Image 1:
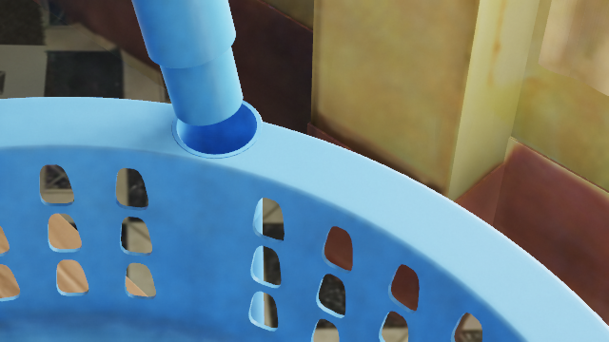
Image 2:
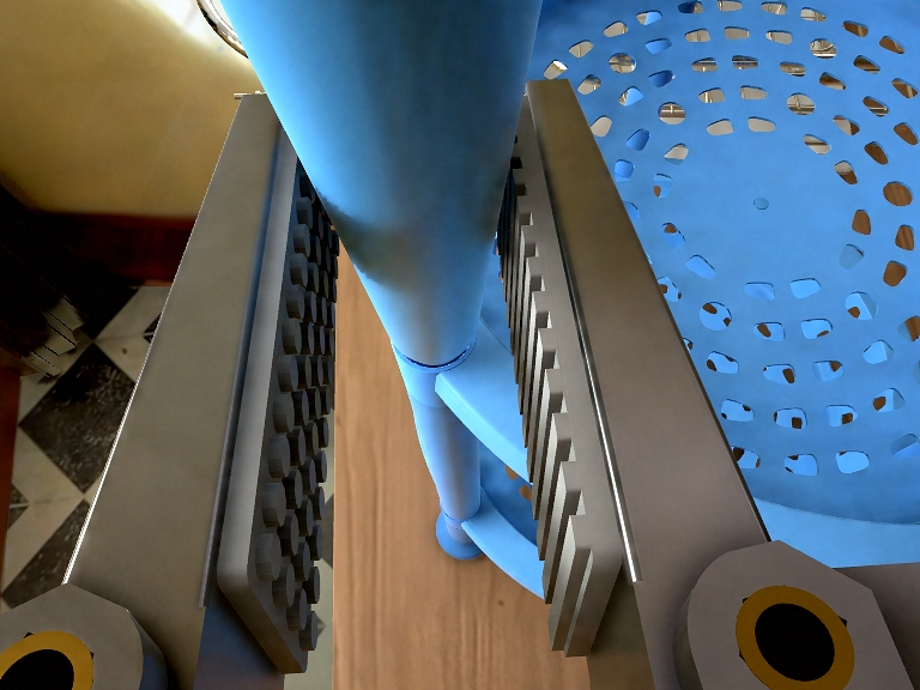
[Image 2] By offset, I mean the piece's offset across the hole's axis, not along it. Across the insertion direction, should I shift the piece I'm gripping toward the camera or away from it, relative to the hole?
I should shift it away from the camera.
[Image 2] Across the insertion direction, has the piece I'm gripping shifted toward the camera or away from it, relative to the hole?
It has shifted toward the camera.
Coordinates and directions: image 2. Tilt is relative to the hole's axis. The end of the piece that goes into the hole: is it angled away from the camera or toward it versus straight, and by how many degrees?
Away from the camera, 14°
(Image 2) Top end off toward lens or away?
toward
